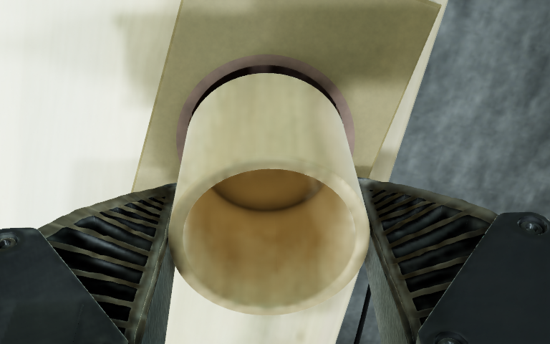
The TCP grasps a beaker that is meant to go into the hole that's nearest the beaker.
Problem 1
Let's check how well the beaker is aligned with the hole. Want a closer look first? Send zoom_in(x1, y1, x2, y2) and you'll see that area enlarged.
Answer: zoom_in(140, 0, 440, 300)
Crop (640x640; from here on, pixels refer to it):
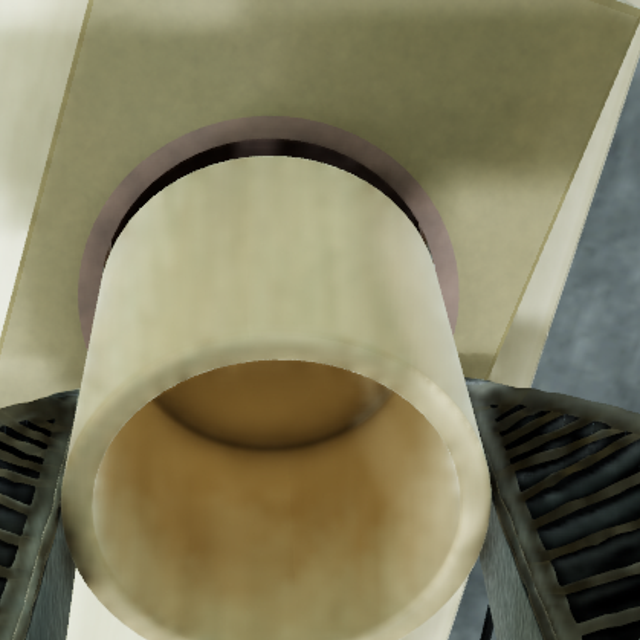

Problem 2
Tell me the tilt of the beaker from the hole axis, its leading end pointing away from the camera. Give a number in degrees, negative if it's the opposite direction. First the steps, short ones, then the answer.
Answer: If it were straight, the beaker would be seen about 21° from end-on
It's seen about 29° from end-on
Its tail end leans 29 - 21 = 8° further from the camera, so its leading end points nearer to the camera
=> -8

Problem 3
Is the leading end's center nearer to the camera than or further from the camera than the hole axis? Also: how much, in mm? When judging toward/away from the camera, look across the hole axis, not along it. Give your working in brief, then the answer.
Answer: Leading end at (269, 311), hole at (269, 304)
Gap along the axis ≈ 5.1 mm
Pushed straight in, it lands at (269, 301)
Its miss has a component of 3.6 px nearer to the camera
Scale that way ≈ 5.34 px/mm
Offset = 3.6 / 5.34 = 0.7 mm
=> 0.7 mm nearer

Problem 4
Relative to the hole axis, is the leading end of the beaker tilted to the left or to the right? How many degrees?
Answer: 1 degree right
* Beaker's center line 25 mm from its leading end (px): (272, 391)
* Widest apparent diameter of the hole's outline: 337 px
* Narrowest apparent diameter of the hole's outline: 314 px
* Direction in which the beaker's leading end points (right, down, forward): [-0.03, -0.53, 0.85]
